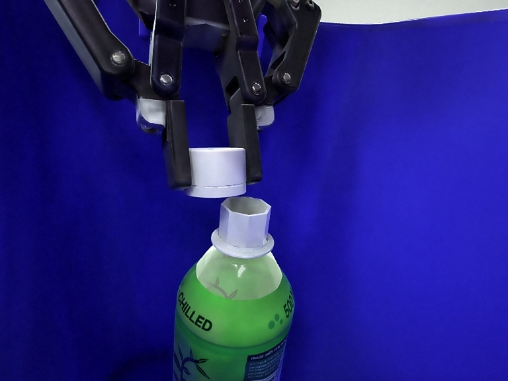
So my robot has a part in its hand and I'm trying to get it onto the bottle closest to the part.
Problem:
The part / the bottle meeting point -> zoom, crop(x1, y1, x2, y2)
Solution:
crop(110, 90, 320, 300)
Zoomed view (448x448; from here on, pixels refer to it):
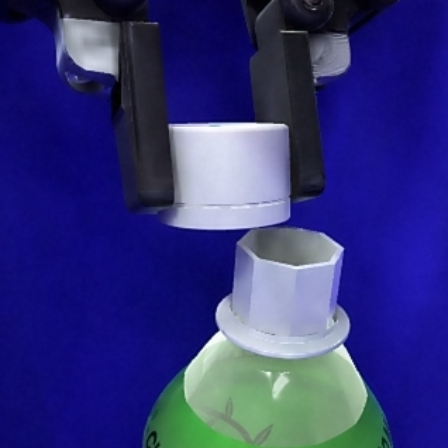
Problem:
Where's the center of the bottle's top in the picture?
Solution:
(291,245)
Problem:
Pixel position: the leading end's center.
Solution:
(225,217)
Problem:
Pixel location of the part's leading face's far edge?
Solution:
(230,207)
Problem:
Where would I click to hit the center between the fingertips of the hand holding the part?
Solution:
(225,205)
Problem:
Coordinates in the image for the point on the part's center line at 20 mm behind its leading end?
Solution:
(222,128)
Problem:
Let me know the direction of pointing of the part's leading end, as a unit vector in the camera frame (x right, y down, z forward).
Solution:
[0.00, 0.99, 0.17]
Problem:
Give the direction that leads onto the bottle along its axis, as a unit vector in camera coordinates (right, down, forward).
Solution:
[-0.11, 0.93, 0.34]
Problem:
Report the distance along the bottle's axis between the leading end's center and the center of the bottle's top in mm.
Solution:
5.3 mm
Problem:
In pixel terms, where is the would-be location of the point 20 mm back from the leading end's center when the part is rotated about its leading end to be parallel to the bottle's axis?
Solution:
(230,131)
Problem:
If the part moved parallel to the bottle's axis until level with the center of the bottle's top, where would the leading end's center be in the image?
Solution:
(223,238)
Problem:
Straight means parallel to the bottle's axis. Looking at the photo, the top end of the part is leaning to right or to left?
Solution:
left
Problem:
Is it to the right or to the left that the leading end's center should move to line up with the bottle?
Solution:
Right
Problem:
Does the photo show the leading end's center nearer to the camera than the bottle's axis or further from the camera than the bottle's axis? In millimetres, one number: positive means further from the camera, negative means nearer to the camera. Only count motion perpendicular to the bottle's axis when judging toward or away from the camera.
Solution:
0.8
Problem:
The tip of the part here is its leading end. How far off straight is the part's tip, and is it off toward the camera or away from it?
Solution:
11°, toward the camera
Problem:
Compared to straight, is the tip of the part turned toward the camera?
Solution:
Yes
